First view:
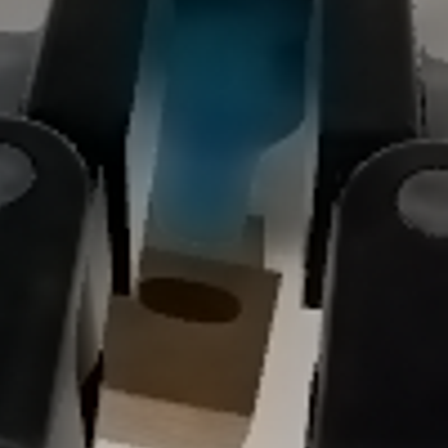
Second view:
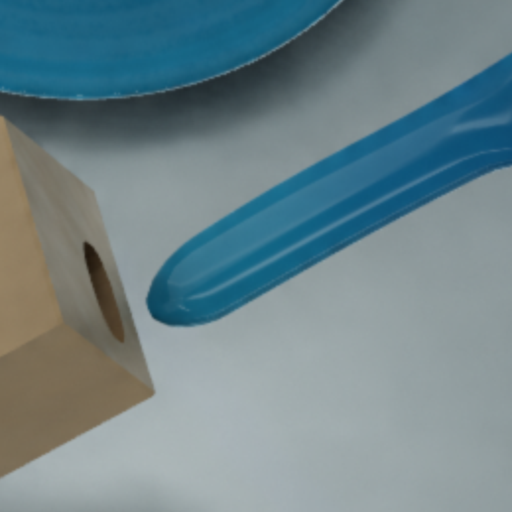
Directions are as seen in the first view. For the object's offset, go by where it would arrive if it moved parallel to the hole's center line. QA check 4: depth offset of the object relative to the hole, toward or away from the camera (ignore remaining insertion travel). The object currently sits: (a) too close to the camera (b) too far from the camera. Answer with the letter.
b

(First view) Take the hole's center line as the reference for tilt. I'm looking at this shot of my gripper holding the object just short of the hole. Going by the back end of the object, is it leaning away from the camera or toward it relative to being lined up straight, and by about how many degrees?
Toward the camera, 3°
